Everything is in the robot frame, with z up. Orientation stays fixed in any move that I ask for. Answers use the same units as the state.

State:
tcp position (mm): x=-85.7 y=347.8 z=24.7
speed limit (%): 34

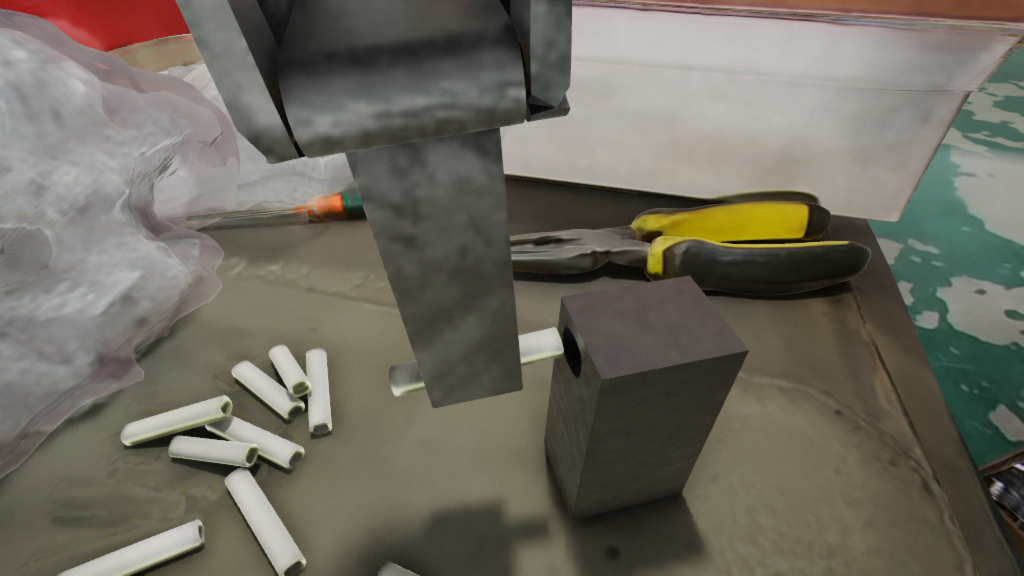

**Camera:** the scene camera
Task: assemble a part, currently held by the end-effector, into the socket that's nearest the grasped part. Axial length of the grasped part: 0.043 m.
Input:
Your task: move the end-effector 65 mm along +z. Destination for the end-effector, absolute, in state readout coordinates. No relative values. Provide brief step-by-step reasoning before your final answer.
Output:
Now at x=-85.7 y=347.8 z=24.7
Move by x=0.0 y=0.0 z=65.0
x: -85.7 + 0.0 = -85.7
y: 347.8 + 0.0 = 347.8
z: 24.7 + 65.0 = 89.7
=> x=-85.7 y=347.8 z=89.7
